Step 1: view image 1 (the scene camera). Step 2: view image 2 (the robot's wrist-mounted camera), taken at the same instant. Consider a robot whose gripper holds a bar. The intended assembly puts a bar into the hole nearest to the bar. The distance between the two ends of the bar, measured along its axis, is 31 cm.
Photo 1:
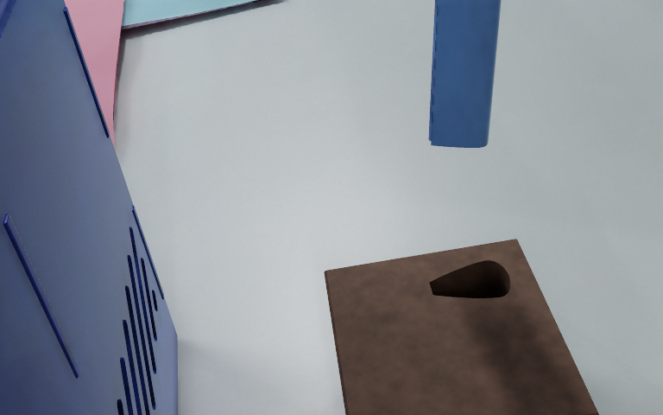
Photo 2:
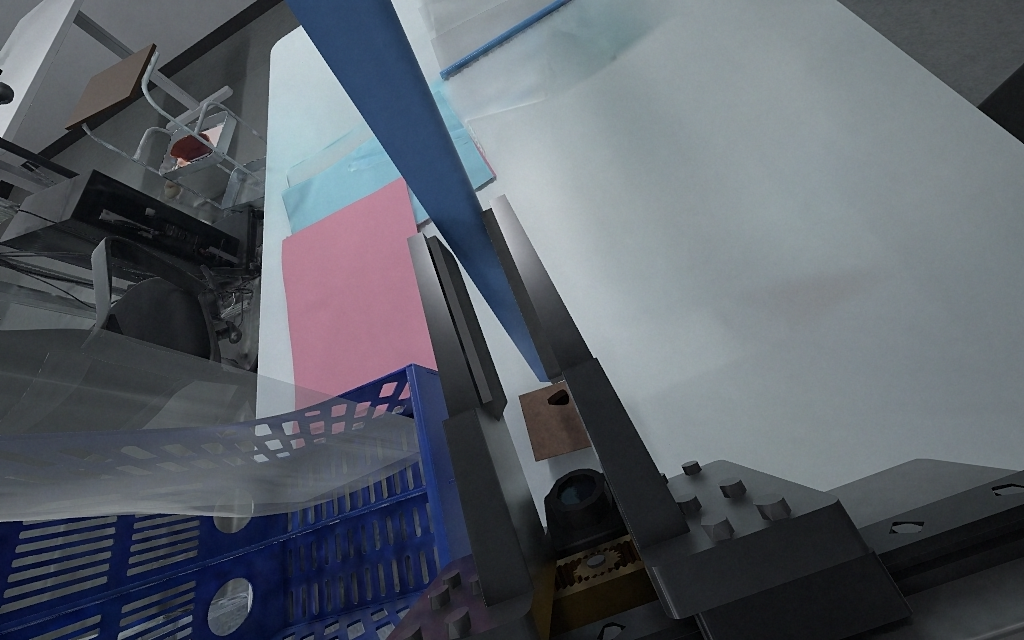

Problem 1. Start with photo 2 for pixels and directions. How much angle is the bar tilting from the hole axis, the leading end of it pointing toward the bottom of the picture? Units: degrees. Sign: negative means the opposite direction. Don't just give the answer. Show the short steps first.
Leading end at [547, 377]
50 mm back along its center line: [537, 359]
If it were straight, that would be at [530, 365]
The difference has a component of 6.2 px toward the top of the picture
At about 1.6 px/mm, that's 6.2 / 1.6 = 3.9 mm
Its back end leans asin(3.9 / 50) = 4° that way, so its leading end points toward the bottom of the picture
=> 4
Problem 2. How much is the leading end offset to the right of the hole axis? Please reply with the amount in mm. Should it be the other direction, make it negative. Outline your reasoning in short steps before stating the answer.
Leading end at [547, 377], hole at [558, 398]
Gap along the axis ≈ 29.8 mm
Pushed straight in, it lands at [555, 383]
Its miss has a component of 2.4 px to the left
Scale that way ≈ 1.2 px/mm
Offset = 2.4 / 1.2 = 2.0 mm
=> -2.0
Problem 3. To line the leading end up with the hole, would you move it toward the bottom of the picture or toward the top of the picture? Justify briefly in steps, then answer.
Leading end at [547, 377], hole at [558, 398]
Gap along the axis ≈ 29.8 mm
Pushed straight in, it lands at [555, 383]
Its miss has a component of 15.6 px toward the top of the picture
Scale that way ≈ 1.23 px/mm
Offset = 15.6 / 1.23 = 12.7 mm
=> down
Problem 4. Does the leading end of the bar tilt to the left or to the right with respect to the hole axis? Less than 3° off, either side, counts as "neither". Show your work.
Leading end at [547, 377]
50 mm back along its center line: [537, 359]
If it were straight, that would be at [530, 365]
The difference has a component of 7.0 px to the right
At about 1.57 px/mm, that's 7.0 / 1.57 = 4.5 mm
Its back end leans asin(4.5 / 50) = 5° that way, so its leading end points to the left
=> left
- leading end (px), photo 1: [458, 140]
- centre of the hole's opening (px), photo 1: [470, 282]
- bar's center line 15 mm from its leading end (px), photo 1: [463, 76]
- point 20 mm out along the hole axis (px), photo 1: [467, 211]
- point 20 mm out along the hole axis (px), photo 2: [553, 396]
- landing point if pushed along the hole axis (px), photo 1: [462, 245]
